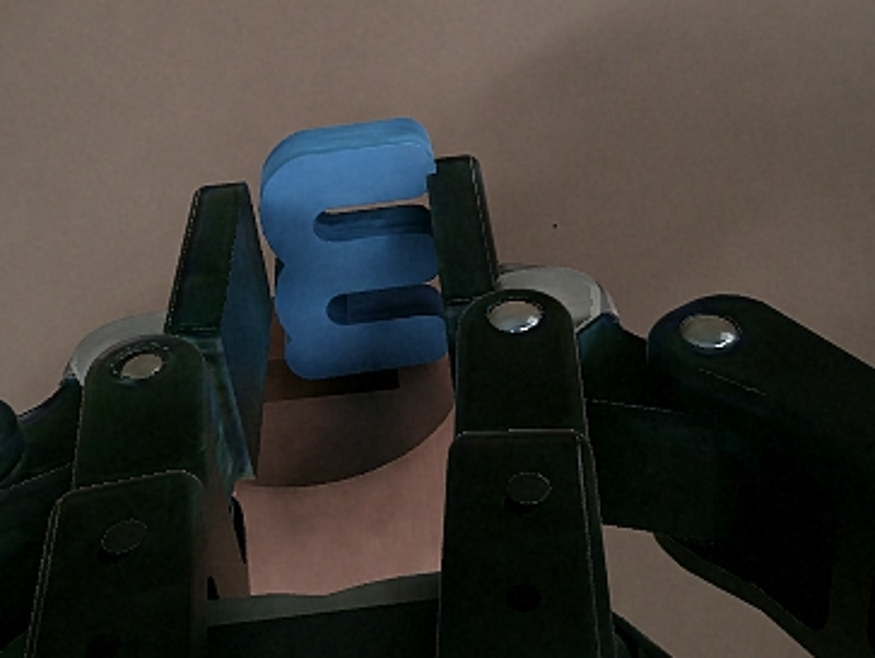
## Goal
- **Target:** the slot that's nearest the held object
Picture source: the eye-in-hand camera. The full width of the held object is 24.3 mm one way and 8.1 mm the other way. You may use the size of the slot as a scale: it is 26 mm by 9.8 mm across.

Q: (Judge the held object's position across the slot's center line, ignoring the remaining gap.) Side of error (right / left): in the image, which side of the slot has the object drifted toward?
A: Right
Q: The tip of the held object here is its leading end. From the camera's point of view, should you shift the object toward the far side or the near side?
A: The near side
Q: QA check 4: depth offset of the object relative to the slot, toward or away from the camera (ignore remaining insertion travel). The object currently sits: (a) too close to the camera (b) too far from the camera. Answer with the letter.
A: b
